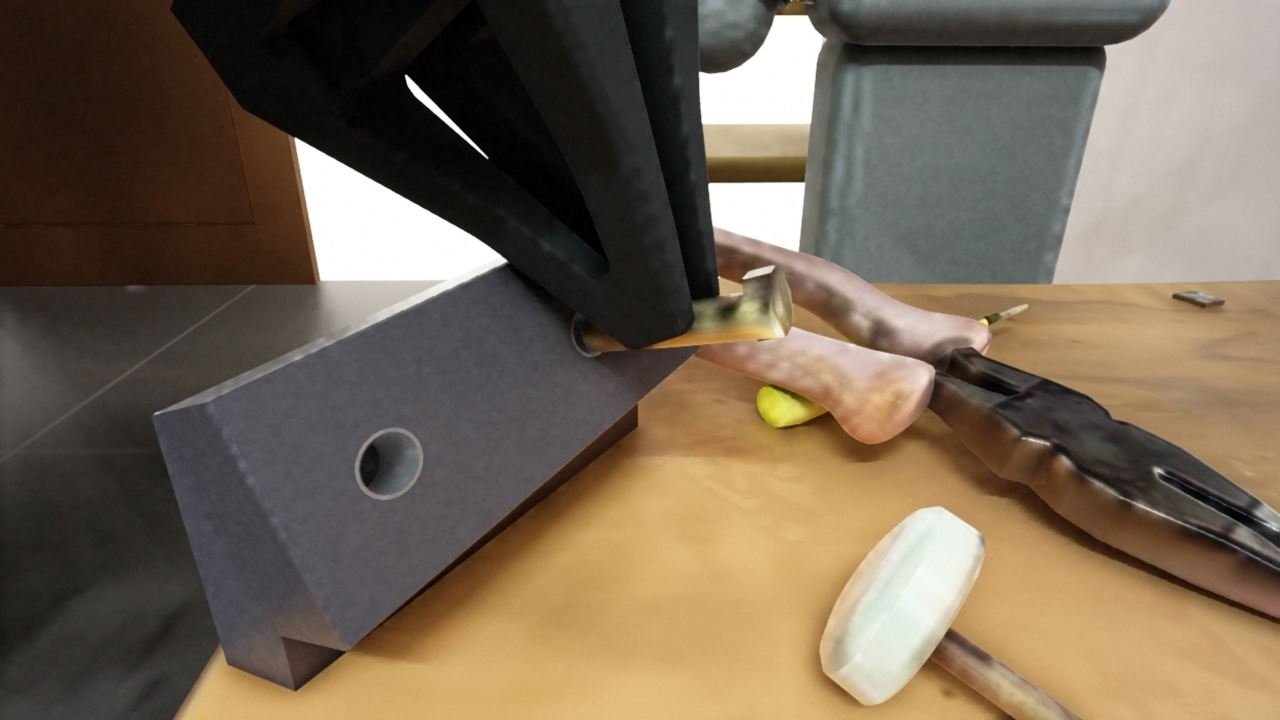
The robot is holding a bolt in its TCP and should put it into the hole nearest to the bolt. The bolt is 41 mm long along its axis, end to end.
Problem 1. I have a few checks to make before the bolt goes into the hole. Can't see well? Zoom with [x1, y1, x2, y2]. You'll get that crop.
[520, 240, 710, 430]
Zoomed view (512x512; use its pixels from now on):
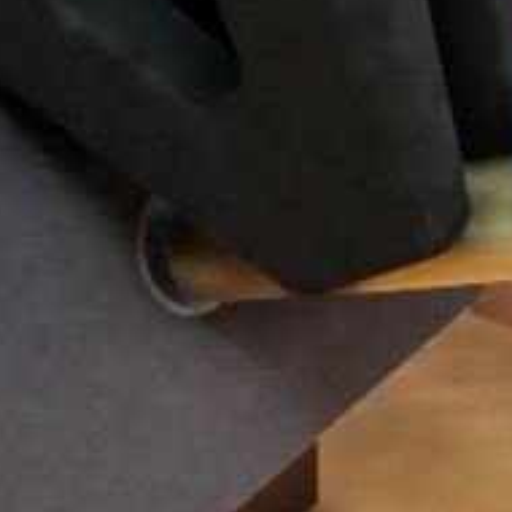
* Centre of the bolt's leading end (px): [194, 248]
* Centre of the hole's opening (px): [190, 246]
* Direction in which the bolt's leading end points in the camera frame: [-0.80, 0.06, 0.60]
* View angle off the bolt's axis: 49 degrees

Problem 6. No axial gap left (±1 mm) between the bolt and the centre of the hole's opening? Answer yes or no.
Yes
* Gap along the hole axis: 1.0 mm
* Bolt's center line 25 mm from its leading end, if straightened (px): [481, 188]
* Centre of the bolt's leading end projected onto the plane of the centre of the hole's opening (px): [185, 250]

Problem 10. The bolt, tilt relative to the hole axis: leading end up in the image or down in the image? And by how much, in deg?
Up, 4 degrees

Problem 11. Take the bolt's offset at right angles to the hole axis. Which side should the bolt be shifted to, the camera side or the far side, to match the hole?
The far side, 0.7 mm.

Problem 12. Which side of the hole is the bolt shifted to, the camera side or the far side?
The camera side, 0.7 mm.

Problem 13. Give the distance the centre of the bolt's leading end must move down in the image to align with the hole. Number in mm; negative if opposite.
-0.2
